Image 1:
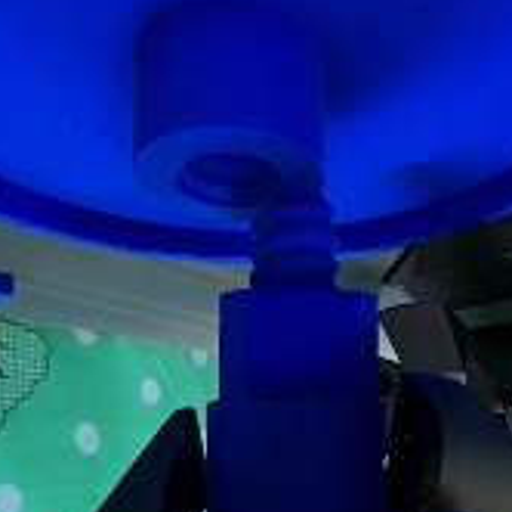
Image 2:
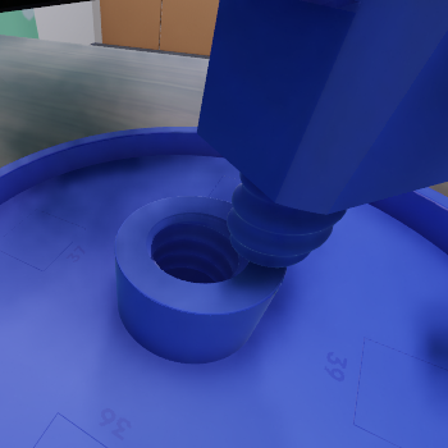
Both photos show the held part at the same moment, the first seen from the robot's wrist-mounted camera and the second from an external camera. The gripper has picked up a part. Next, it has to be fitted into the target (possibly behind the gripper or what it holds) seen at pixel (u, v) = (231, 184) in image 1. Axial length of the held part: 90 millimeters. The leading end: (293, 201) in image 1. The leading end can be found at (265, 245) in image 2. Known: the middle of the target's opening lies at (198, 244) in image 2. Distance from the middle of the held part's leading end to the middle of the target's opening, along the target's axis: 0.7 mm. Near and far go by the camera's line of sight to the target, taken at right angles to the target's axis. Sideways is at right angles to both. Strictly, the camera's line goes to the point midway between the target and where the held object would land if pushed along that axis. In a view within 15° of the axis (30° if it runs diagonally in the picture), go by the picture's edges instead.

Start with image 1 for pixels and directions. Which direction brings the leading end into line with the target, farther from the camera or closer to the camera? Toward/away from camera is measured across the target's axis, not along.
closer

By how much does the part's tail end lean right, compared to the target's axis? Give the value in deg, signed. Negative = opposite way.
0
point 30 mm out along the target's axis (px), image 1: (230, 314)
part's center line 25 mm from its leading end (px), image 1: (293, 303)
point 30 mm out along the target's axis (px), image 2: (225, 128)
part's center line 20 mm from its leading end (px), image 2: (299, 174)
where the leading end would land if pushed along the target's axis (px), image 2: (264, 247)
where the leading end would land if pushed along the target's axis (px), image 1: (293, 199)
